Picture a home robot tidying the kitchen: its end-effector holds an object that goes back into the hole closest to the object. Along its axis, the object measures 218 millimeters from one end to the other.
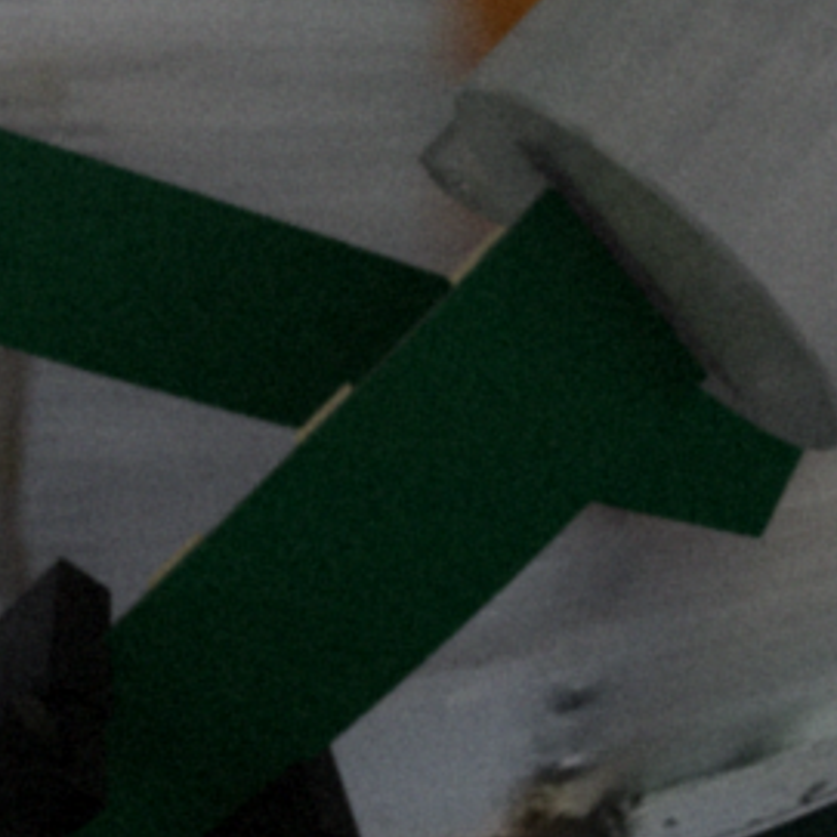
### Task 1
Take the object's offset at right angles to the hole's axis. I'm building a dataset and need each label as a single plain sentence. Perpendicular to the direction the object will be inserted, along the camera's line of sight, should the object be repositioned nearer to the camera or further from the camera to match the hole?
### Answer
It should be repositioned nearer to the camera.
